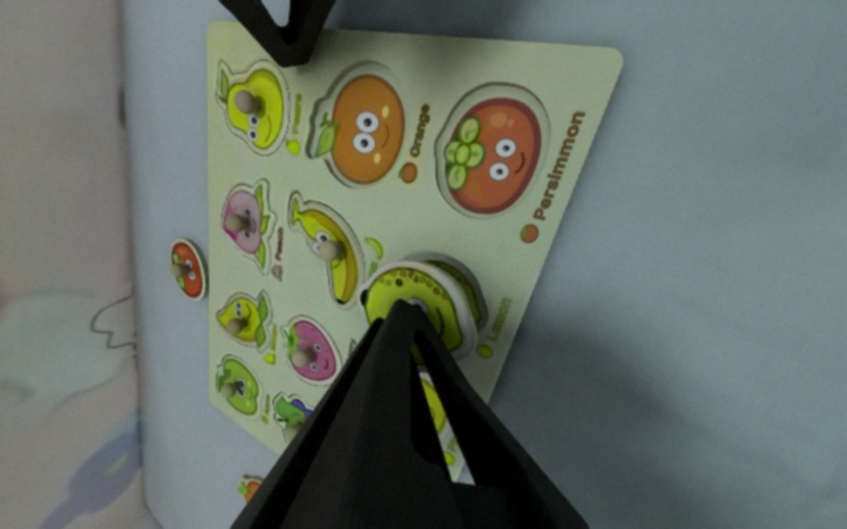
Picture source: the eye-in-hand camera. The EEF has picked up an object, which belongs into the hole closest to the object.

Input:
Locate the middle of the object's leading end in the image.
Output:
(414, 315)

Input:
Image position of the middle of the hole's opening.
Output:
(432, 299)

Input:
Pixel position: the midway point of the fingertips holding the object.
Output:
(399, 315)

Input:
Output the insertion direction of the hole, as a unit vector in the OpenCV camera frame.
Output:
[0.38, -0.19, 0.90]

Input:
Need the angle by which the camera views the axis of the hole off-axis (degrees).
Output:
28.1

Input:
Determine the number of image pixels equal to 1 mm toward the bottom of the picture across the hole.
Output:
1.8

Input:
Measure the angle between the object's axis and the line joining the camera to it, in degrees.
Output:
32.9

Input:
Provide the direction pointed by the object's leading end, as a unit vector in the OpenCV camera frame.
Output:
[0.42, -0.14, 0.90]

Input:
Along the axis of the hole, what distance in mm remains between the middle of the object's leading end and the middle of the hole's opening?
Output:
21.6 mm

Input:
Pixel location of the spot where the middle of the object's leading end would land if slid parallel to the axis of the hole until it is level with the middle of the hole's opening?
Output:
(432, 299)

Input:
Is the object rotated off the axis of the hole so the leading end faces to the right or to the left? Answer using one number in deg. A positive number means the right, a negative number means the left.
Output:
2.3

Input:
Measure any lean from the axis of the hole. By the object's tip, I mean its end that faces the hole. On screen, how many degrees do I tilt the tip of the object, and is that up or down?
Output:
2.7°, up

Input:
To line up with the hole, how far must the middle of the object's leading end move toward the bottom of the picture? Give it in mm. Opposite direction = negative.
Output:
0.0
